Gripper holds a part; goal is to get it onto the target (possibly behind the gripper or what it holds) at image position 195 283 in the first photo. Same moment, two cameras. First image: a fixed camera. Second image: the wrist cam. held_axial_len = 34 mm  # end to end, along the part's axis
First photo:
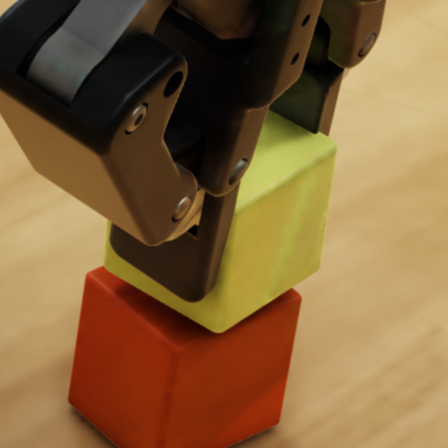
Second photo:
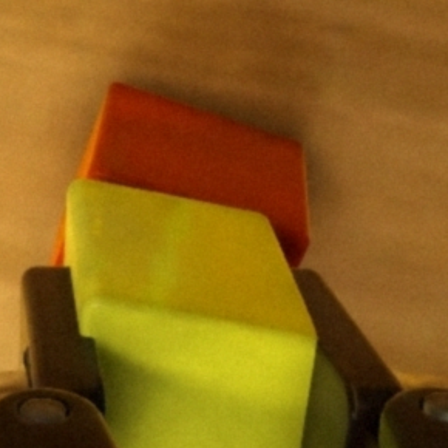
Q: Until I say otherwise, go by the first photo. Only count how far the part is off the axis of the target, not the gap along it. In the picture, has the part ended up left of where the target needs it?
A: No
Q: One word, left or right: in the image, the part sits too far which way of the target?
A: right
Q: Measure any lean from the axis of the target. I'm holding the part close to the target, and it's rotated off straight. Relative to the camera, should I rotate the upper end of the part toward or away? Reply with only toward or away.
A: away
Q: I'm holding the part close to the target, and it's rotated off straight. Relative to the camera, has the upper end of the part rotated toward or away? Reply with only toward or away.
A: toward
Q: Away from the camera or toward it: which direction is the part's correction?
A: Away from the camera.
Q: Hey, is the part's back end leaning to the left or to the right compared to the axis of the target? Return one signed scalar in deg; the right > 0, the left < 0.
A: -3
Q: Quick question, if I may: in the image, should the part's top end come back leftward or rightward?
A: It should come back 3° rightward.
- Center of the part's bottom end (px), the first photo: [212, 267]
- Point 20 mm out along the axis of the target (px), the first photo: [209, 200]
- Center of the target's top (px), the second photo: [167, 282]
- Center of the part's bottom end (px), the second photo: [161, 284]
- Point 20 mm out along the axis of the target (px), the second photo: [158, 360]
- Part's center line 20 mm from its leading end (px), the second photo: [180, 360]
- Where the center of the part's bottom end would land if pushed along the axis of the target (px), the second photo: [163, 266]
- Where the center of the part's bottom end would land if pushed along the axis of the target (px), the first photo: [208, 287]
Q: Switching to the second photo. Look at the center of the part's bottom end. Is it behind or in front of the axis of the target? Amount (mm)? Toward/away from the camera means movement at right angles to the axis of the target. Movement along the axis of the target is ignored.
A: 2.7 mm in front
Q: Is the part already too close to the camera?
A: Yes
